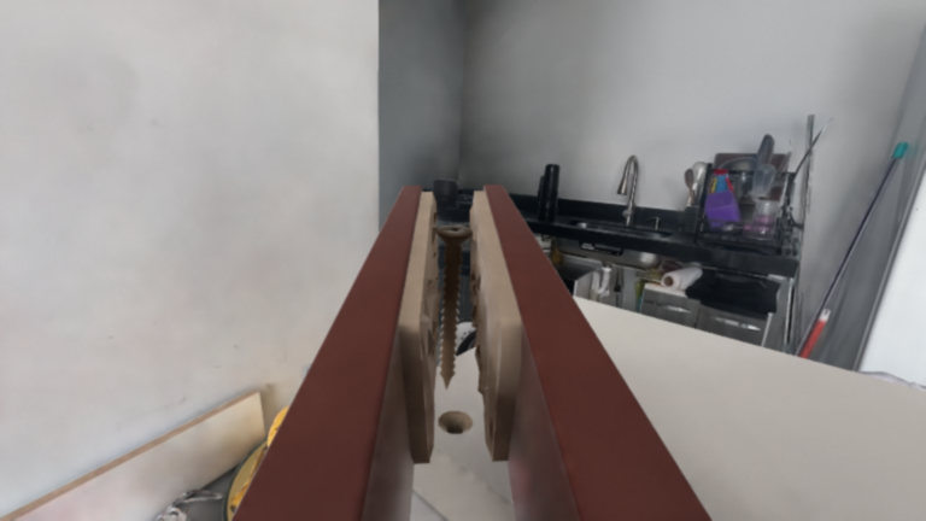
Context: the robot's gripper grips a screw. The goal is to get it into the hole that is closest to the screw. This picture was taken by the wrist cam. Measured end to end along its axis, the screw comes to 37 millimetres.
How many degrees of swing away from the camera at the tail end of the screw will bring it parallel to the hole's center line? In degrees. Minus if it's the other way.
6

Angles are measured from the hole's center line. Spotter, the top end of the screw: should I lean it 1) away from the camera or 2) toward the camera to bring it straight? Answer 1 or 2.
1

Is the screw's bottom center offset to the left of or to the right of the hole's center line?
left

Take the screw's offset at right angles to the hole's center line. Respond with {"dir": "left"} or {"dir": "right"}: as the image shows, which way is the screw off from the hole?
{"dir": "left"}

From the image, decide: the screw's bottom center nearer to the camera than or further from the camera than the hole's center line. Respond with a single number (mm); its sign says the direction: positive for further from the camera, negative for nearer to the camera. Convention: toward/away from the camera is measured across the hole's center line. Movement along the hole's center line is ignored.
1.7

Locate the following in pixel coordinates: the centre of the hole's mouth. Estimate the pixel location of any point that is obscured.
(455, 421)

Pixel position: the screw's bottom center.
(446, 390)

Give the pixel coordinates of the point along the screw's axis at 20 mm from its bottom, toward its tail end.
(450, 309)

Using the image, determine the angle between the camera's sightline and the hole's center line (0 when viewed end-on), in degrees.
52

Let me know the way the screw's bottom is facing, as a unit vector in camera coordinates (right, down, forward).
[-0.06, 0.94, 0.33]

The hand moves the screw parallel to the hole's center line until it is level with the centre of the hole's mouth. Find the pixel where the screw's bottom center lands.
(445, 416)
